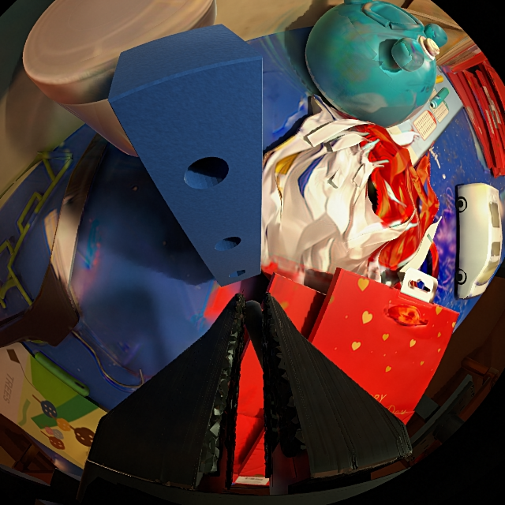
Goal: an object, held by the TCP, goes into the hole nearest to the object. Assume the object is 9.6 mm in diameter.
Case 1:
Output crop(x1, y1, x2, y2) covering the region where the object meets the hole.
crop(150, 220, 320, 390)
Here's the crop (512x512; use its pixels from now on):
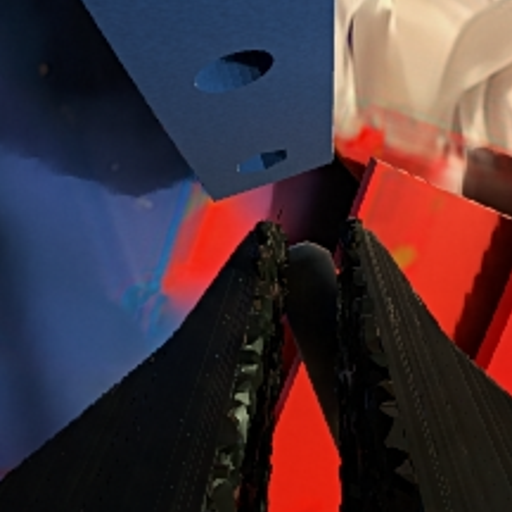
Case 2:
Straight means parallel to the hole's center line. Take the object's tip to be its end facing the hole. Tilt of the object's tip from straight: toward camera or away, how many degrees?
Toward, 14.9°
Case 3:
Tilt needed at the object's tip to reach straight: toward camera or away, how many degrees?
Away, 14.9°
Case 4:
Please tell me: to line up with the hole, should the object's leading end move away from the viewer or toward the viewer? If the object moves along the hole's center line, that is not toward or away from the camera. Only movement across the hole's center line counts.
toward
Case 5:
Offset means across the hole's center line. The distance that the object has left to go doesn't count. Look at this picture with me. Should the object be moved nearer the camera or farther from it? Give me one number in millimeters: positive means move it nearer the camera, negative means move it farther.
+4.3 mm
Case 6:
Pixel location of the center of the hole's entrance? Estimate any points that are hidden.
(234, 72)
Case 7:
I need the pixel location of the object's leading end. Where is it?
(293, 247)
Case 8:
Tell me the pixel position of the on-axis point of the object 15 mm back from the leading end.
(327, 338)
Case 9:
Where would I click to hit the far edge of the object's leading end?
(293, 244)
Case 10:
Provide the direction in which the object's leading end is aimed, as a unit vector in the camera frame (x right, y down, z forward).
[-0.34, -0.94, 0.09]
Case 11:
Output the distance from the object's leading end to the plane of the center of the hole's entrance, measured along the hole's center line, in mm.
28.3 mm
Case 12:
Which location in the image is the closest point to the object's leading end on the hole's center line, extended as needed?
(292, 242)
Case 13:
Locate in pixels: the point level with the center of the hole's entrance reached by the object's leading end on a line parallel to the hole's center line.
(237, 82)
